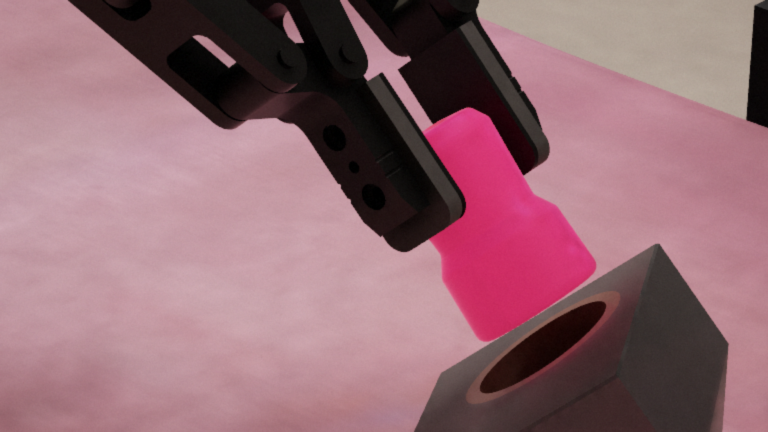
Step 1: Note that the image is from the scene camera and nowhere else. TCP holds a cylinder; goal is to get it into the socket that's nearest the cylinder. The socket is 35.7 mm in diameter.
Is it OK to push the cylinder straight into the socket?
No. Tilt the cylinder's rear end 8.8° to the near side, pivoting on its leading end. Shift the cylinder 5.1 mm left and 1.0 mm to the far side. Then slide it straight in.
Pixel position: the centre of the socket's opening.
[542, 346]
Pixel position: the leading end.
[541, 307]
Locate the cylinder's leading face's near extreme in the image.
[544, 310]
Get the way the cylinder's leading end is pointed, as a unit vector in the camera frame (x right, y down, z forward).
[0.55, 0.84, 0.01]
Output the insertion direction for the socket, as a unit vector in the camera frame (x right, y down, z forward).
[0.57, 0.80, 0.16]
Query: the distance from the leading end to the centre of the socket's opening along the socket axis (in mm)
8.2 mm
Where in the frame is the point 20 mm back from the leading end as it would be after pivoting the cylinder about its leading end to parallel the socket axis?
[492, 238]
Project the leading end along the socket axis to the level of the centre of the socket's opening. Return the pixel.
[561, 335]
